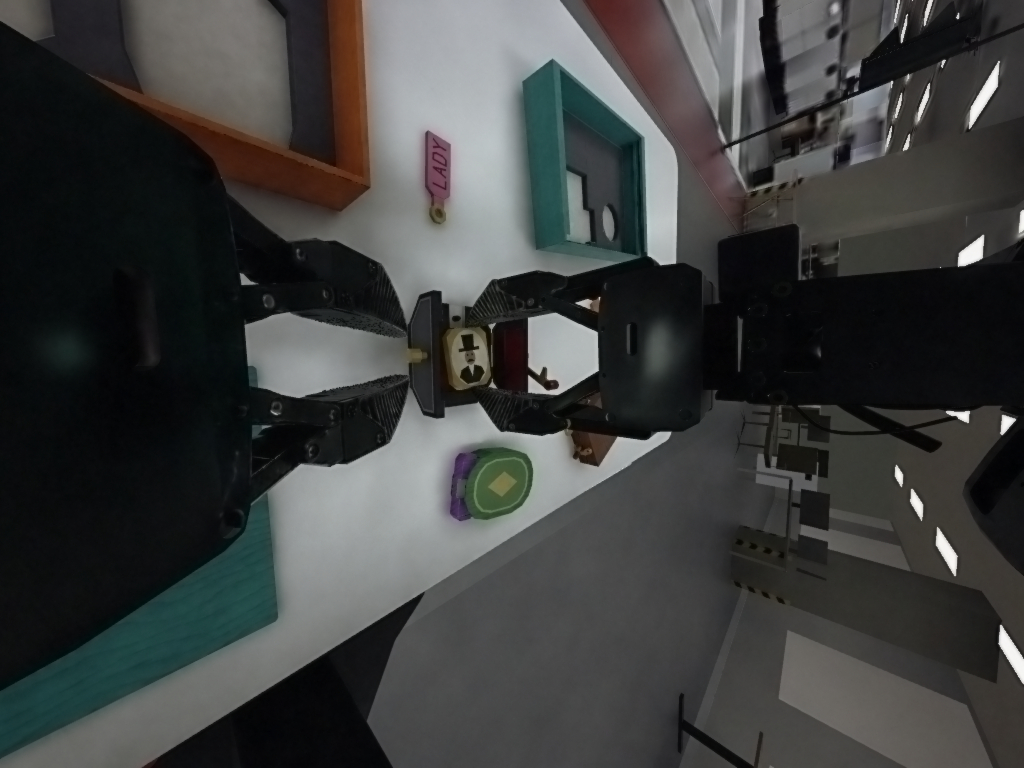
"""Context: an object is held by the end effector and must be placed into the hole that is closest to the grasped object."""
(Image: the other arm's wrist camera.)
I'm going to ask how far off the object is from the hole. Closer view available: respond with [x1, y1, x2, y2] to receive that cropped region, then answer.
[380, 270, 530, 420]
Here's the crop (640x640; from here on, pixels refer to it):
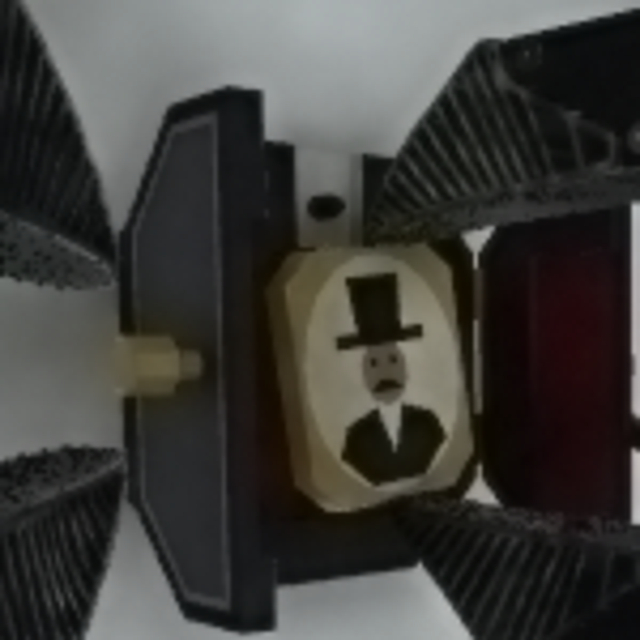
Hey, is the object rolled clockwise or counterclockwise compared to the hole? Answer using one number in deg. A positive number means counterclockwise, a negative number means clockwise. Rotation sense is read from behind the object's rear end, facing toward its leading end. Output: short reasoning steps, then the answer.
Across its leading end, its midline runs from (346, 248) to (381, 497)
Matched to the hole, that would run from (360, 248) to (368, 499)
So it's rolled about 8° counterclockwise
Answer: 8
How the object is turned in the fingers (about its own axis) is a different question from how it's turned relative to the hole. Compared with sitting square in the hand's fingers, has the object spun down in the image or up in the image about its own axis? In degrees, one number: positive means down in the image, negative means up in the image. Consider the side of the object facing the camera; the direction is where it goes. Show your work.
Across its leading end, its midline runs from (346, 248) to (381, 497)
Square in the fingers, that would run from (357, 248) to (370, 499)
So it's rolled about 6° down in the image
Answer: 6
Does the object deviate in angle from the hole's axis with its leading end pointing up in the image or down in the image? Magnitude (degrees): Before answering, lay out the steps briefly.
Leading end at (364, 374)
10 mm back along its center line: (394, 373)
If it were straight, that would be at (398, 374)
The difference has a component of 1.0 px up in the image
At about 5.37 px/mm, that's 1.0 / 5.37 = 0.2 mm
Its rear end leans asin(0.2 / 10) = 1° that way, so its leading end points down in the image
Answer: 1° down
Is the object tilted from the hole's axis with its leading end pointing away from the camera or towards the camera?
away
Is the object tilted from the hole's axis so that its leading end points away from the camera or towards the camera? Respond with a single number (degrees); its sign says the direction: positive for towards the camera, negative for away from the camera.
-4
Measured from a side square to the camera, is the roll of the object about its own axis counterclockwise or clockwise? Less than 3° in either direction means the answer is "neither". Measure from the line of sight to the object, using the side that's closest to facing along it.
counterclockwise
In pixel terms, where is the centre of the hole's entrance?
(336, 387)
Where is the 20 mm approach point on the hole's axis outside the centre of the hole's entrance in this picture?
(402, 387)
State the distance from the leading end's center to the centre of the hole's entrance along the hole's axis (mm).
8.2
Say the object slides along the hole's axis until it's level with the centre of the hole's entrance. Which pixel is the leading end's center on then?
(337, 374)
